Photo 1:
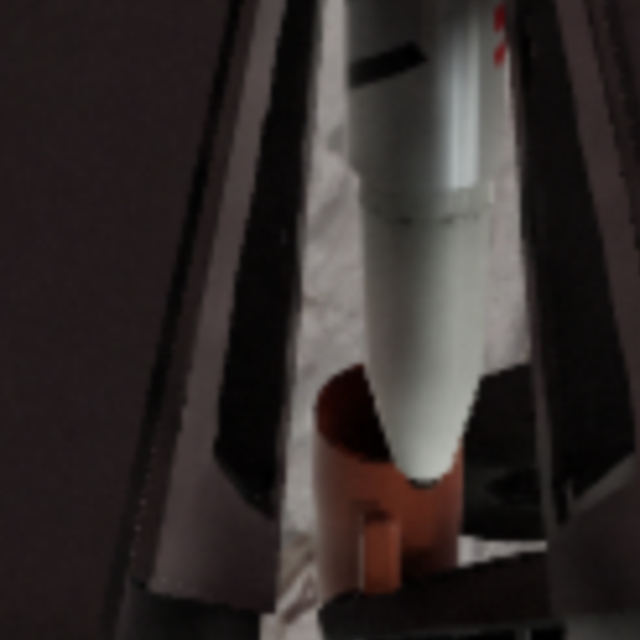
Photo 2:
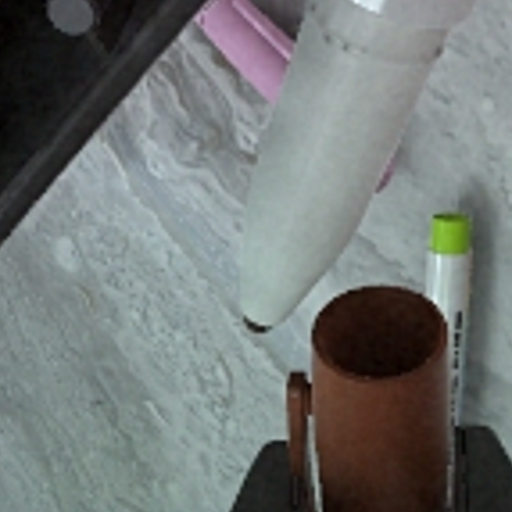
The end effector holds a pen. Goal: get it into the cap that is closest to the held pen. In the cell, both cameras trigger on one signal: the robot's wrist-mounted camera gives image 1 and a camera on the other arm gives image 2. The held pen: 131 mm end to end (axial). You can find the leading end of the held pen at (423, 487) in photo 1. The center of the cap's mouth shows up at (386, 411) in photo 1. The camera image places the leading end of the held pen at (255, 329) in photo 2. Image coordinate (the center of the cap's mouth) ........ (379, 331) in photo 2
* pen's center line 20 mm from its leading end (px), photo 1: (423, 290)
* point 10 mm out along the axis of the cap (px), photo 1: (385, 348)
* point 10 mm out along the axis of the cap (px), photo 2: (377, 238)
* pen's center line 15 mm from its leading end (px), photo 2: (311, 186)
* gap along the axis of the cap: 0.0029 m
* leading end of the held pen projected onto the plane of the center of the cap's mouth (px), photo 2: (258, 354)
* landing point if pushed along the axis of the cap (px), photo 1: (423, 504)
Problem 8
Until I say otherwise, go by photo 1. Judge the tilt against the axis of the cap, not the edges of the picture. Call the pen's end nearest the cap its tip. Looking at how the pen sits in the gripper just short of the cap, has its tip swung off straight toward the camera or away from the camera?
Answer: Its tip has swung 20° toward the camera.
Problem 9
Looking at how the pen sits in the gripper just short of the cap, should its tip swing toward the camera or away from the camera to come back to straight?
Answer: Its tip should swing 20° away from the camera.
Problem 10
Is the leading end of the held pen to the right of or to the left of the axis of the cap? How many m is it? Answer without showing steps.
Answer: 0.0027 m right
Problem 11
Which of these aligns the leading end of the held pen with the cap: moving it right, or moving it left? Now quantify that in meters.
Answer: 0.0027 m left
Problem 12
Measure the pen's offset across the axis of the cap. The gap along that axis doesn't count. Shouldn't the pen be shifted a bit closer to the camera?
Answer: No
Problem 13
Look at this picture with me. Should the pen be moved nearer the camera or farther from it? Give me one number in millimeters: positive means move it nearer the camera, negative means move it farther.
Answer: -9.2 mm
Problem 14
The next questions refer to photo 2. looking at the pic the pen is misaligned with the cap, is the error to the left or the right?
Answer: to the left
